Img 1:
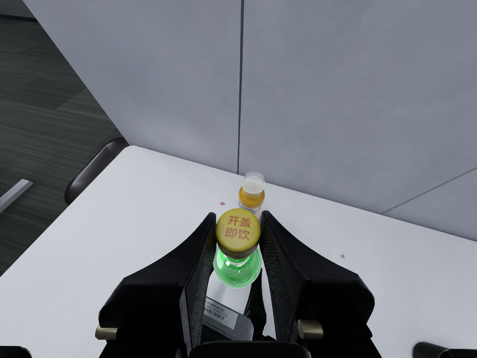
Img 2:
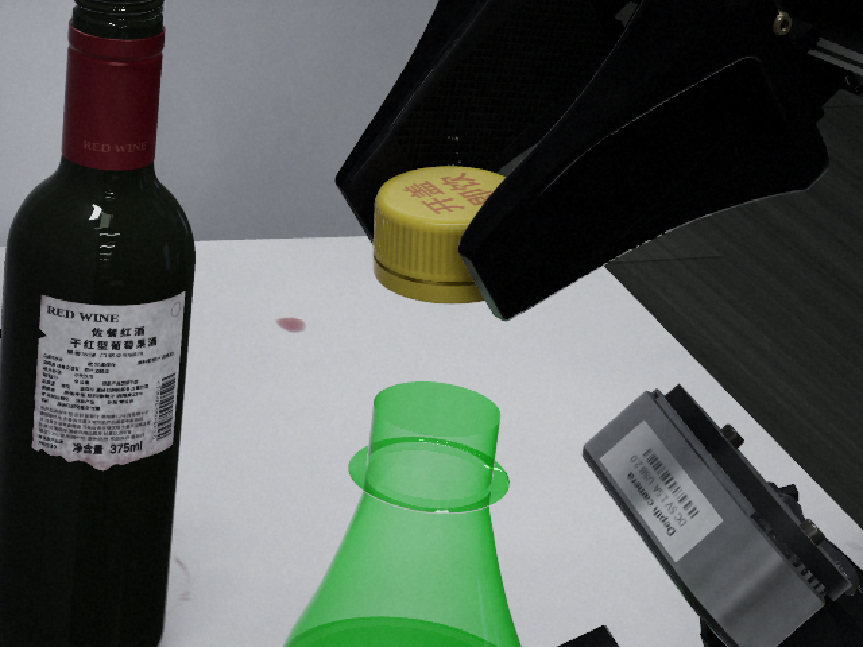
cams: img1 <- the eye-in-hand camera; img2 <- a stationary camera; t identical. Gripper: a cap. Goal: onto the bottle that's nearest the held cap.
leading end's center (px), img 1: [237, 236]
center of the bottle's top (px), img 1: [236, 246]
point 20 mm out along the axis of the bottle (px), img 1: [236, 240]
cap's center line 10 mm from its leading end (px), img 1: [238, 231]
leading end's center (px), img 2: [449, 270]
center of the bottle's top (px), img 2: [437, 408]
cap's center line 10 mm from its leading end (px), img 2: [450, 224]
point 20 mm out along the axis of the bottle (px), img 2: [447, 318]
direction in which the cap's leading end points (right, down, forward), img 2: [-0.01, 0.90, 0.44]
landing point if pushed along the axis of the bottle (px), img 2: [433, 407]
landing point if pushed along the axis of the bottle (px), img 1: [237, 245]

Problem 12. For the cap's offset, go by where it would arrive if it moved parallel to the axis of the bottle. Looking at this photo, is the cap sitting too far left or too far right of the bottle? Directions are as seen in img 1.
It's sitting too far right.

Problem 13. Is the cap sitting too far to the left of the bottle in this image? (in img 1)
No

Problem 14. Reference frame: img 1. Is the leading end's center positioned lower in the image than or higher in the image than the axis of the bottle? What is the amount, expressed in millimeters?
higher, 0.4 mm

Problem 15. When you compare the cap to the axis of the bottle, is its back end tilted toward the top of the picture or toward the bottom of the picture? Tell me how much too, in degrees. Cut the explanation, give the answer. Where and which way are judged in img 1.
up, 6°

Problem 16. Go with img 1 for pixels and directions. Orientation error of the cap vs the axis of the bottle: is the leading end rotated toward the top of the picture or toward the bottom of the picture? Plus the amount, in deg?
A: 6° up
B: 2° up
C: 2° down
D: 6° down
D
